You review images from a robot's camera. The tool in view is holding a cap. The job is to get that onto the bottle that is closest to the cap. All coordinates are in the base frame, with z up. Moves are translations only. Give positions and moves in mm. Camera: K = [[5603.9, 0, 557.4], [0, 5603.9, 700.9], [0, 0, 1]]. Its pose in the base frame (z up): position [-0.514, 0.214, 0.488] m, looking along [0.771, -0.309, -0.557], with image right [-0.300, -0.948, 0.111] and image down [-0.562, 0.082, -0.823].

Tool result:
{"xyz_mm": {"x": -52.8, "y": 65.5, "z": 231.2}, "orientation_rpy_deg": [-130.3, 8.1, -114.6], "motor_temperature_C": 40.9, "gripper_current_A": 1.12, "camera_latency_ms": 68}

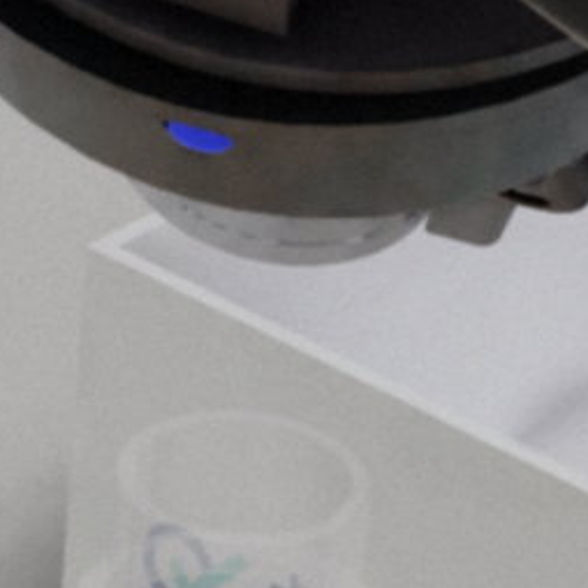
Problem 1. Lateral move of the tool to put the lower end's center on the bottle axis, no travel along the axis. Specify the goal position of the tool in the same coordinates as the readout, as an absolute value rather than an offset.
{"x": -56.9, "y": 67.1, "z": 231.2}
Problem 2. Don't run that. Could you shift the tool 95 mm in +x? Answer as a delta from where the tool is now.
{"x": 95.0, "y": 0.0, "z": 0.0}
